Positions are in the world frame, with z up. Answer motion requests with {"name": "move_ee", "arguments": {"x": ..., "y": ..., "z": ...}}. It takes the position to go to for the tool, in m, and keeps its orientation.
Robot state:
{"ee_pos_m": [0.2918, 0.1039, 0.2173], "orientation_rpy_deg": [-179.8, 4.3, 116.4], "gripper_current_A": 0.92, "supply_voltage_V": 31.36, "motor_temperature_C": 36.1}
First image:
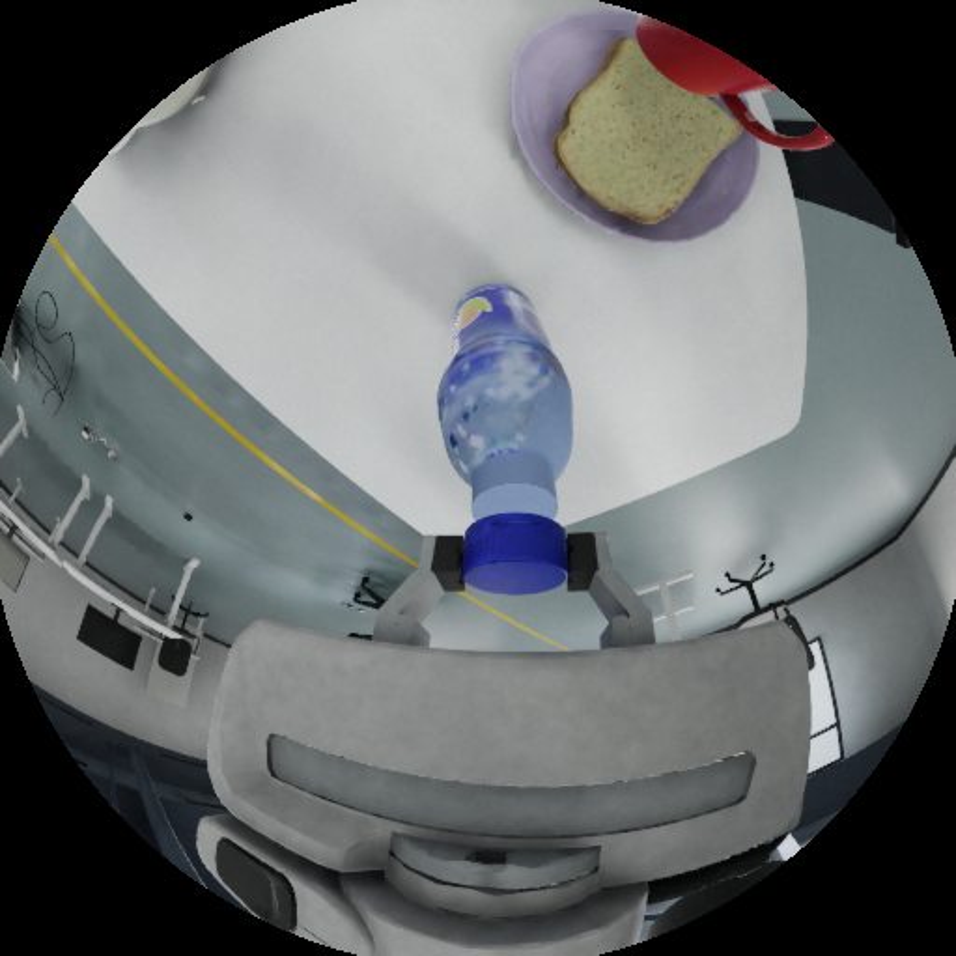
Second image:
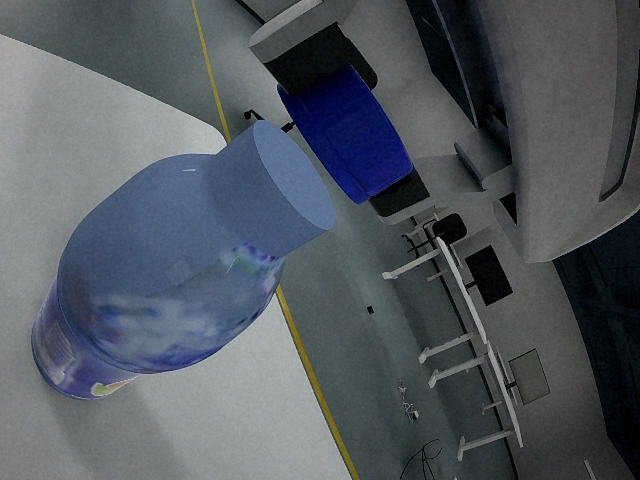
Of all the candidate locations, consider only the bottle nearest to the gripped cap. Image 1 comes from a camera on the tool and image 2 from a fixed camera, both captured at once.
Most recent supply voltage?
31.36 V
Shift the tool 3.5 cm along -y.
{"name": "move_ee", "arguments": {"x": 0.2918, "y": 0.0689, "z": 0.2173}}
